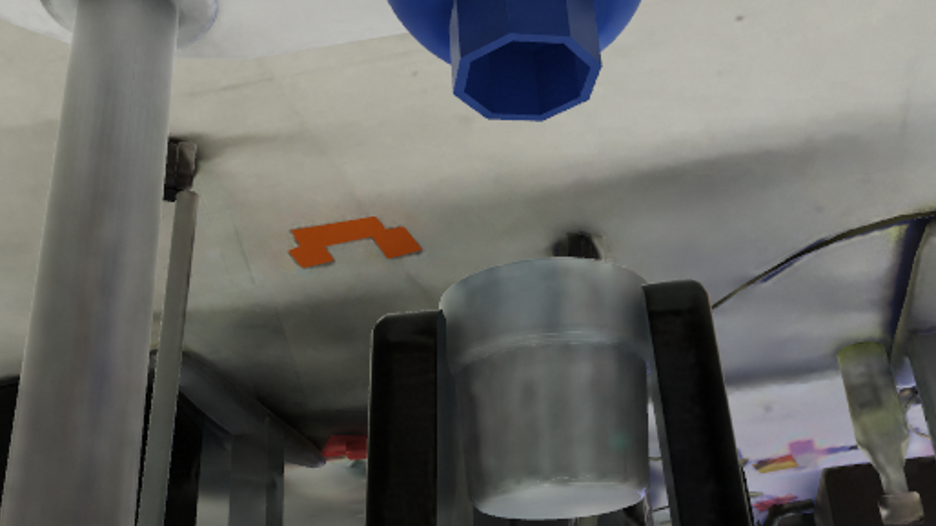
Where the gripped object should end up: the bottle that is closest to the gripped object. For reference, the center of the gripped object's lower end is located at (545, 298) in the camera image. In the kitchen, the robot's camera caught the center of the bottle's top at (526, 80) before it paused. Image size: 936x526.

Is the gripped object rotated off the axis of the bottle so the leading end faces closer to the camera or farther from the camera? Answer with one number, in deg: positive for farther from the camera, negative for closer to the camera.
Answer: -3

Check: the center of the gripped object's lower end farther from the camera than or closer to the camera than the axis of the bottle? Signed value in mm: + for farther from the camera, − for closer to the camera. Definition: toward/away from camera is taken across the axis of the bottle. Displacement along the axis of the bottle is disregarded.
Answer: +1.7

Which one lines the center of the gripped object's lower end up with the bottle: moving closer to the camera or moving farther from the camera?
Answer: closer

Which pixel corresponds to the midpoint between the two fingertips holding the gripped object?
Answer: (546, 332)

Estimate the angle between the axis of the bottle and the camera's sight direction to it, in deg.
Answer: 53 deg

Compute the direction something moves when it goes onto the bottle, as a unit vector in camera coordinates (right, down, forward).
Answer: [-0.07, -0.86, 0.51]

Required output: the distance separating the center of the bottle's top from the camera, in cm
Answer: 14.3 cm

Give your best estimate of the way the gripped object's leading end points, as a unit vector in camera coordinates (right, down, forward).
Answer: [-0.07, -0.89, 0.45]

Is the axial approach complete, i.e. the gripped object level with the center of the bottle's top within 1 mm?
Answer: no

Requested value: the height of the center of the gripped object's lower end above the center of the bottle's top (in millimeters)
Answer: 30.4 mm

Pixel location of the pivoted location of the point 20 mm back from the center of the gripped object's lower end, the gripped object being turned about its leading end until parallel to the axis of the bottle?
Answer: (560, 467)

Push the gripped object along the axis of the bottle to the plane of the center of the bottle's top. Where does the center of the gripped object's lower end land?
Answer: (526, 88)
